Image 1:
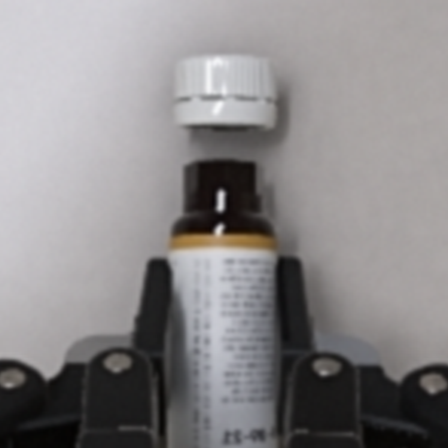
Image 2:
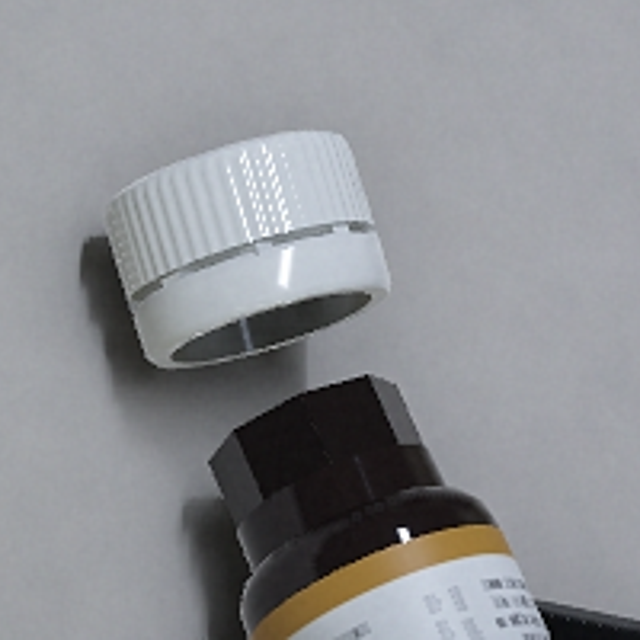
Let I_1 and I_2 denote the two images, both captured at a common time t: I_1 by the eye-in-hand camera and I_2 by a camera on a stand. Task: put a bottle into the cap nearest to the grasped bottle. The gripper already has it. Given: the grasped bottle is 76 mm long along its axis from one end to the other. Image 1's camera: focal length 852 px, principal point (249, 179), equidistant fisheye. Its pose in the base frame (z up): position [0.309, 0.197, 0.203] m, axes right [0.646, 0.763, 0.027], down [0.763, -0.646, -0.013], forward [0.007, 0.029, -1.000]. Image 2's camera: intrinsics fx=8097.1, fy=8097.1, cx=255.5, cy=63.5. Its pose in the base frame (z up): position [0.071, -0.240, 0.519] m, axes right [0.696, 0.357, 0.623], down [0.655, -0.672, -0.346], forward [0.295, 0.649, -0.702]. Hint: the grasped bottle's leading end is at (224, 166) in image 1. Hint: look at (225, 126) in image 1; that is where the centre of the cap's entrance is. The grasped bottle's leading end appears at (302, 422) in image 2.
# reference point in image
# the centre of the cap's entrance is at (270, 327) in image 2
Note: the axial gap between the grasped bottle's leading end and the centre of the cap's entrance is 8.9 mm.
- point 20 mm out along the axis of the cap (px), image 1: (223, 215)
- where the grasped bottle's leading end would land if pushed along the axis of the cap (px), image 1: (224, 126)
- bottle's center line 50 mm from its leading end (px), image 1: (222, 391)

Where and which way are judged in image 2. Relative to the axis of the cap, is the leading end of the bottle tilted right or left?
left

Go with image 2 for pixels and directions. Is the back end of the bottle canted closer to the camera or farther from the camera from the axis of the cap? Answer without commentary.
closer

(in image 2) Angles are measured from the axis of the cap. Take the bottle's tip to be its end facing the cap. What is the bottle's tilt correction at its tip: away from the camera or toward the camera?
The tip needs 6° toward the camera.
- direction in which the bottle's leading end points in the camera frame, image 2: [-0.39, -0.87, 0.31]
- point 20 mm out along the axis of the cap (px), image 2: (337, 542)
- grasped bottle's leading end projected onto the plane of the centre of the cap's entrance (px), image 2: (272, 326)

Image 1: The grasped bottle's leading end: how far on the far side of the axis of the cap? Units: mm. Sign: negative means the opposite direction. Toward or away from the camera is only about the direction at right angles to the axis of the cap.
0
